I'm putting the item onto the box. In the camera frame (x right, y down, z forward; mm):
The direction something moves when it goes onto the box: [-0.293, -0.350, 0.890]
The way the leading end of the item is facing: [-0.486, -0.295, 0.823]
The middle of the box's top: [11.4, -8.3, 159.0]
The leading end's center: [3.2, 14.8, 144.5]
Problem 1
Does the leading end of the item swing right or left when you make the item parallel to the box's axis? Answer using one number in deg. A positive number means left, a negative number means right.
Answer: -12.0
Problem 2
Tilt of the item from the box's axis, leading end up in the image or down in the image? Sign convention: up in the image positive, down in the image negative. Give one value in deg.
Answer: -1.5
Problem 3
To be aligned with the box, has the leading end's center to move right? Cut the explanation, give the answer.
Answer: Yes
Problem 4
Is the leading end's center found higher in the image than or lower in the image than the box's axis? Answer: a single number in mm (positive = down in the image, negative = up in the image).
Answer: 16.2
